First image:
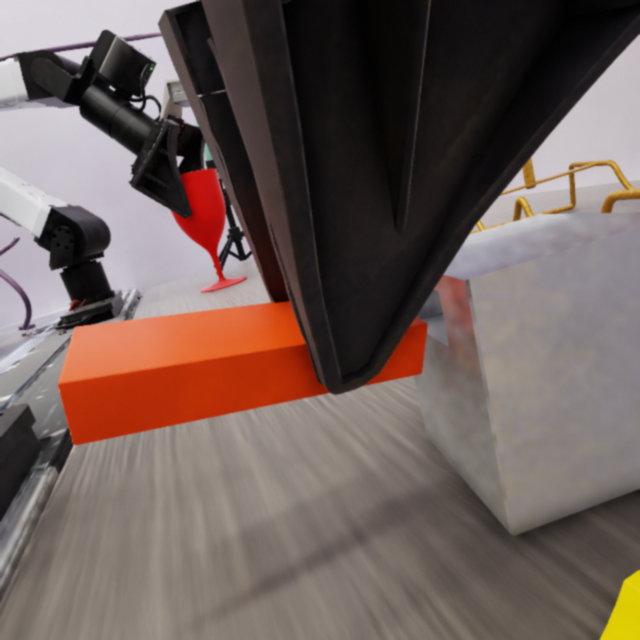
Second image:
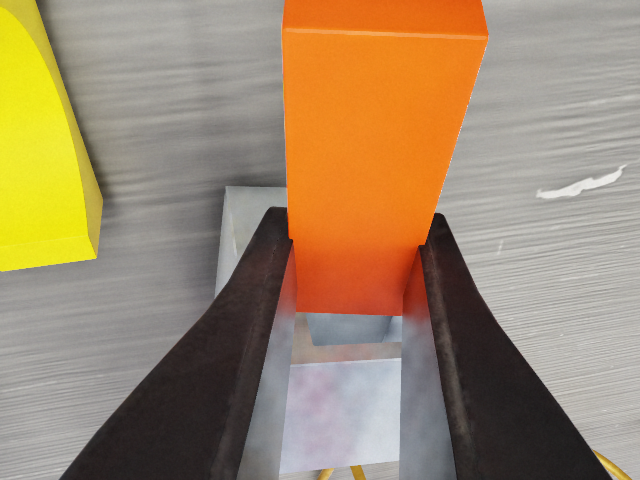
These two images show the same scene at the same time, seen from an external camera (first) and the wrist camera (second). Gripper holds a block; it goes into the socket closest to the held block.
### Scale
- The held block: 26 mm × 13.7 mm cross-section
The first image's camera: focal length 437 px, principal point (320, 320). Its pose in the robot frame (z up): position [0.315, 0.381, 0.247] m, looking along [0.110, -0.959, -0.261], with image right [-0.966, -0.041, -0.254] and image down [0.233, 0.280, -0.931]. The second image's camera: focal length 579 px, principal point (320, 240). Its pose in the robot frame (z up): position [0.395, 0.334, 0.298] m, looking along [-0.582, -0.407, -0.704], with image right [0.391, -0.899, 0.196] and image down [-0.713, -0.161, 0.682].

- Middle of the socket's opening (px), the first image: (422, 309)
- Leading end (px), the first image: (397, 328)
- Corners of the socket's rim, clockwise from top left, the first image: (399, 277), (438, 291), (449, 347), (409, 322)
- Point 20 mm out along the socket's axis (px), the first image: (354, 330)
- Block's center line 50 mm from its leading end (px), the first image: (204, 359)
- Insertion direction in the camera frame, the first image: [0.95, -0.29, 0.10]
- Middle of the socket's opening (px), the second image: (360, 319)
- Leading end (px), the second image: (346, 289)
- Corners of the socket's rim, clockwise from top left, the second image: (301, 298), (401, 295), (419, 340), (313, 346)
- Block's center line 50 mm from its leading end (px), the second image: (365, 141)
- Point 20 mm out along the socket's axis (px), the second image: (380, 262)
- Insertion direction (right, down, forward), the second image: [-0.18, 0.73, 0.66]
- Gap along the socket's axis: 10 mm
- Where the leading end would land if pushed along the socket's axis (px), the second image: (338, 315)
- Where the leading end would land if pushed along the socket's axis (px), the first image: (431, 318)

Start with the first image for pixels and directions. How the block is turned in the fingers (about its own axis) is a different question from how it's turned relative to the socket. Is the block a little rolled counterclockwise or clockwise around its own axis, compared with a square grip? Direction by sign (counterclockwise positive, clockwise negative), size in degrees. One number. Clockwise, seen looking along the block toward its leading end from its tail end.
2.6

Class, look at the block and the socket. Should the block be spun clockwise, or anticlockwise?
anticlockwise

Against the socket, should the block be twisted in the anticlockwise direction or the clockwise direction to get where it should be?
anticlockwise

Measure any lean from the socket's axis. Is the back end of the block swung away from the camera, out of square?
No

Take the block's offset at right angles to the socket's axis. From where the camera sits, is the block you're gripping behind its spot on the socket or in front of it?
In front

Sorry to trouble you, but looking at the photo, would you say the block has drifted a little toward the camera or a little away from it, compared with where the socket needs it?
toward

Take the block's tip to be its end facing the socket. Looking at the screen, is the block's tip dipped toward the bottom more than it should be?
Yes

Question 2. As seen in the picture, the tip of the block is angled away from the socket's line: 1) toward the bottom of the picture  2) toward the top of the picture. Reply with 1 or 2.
1
